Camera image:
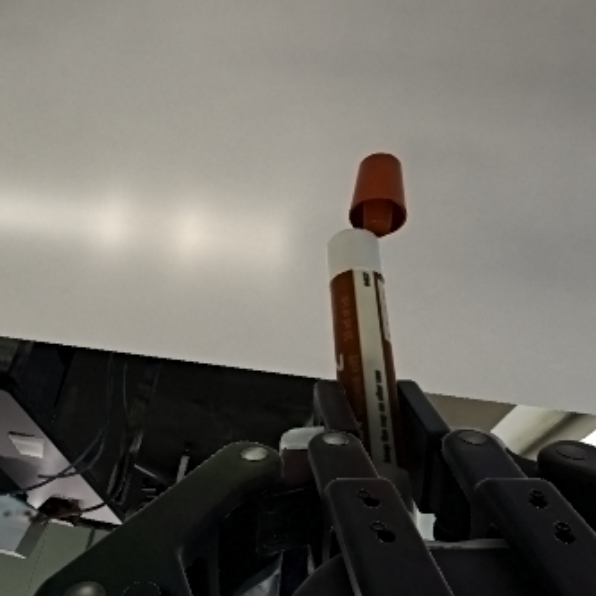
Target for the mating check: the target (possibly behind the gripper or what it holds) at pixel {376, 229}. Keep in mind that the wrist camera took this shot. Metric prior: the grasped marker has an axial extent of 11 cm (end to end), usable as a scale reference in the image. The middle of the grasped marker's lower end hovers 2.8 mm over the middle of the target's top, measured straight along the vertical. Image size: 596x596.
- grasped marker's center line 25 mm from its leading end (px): (358, 306)
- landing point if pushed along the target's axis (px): (352, 238)
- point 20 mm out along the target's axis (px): (374, 278)
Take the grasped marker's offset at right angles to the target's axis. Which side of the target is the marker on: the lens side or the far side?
the far side
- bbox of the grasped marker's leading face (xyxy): [325, 226, 379, 261]
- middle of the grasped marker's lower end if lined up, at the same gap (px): (376, 236)
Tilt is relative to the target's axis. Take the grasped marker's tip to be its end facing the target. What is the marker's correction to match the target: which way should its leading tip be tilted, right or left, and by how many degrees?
Right, 8.0 degrees
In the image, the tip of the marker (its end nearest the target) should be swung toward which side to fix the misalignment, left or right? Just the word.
right
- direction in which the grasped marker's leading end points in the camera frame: [0.02, -0.87, 0.50]
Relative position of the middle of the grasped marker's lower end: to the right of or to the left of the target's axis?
left
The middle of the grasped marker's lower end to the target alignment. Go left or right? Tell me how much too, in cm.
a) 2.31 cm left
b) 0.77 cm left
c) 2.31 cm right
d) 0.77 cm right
d
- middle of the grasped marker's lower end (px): (352, 245)
